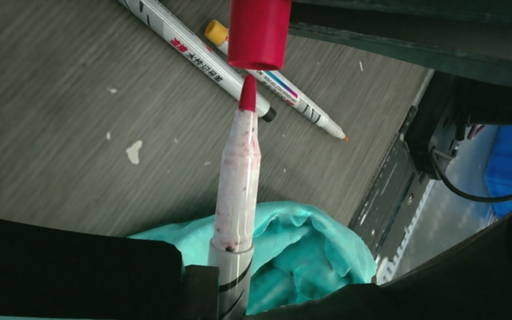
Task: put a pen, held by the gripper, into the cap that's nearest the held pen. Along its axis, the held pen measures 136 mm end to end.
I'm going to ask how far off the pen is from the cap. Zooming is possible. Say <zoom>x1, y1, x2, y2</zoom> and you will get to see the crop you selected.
<zoom>140, 40, 330, 230</zoom>
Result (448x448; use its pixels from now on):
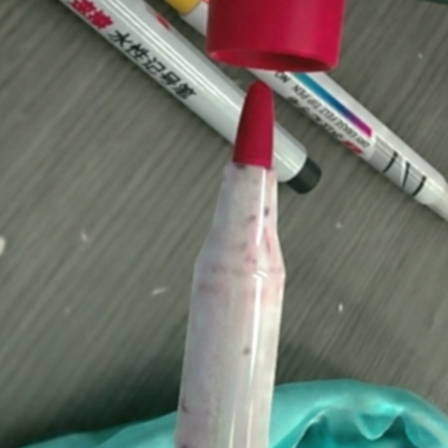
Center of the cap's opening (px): [271, 62]
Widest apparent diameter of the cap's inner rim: 112 px
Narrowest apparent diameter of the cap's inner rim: 17 px
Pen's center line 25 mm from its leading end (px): [229, 364]
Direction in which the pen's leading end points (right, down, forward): [0.12, -0.98, -0.17]
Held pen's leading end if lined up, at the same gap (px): [269, 79]
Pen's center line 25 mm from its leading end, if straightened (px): [235, 364]
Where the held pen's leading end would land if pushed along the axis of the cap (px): [262, 64]

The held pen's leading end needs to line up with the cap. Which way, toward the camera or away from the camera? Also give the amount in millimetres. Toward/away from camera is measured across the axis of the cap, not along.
Toward, 1.9 mm

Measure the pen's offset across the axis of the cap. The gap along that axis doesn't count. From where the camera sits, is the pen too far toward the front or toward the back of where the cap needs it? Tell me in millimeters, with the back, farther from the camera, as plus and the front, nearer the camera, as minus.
+1.9 mm

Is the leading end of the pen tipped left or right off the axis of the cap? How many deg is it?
Right, 1 deg

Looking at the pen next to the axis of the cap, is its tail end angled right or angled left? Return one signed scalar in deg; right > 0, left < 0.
-1

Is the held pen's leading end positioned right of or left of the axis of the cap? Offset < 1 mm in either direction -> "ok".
ok

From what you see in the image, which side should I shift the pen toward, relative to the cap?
The right
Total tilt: 1 deg
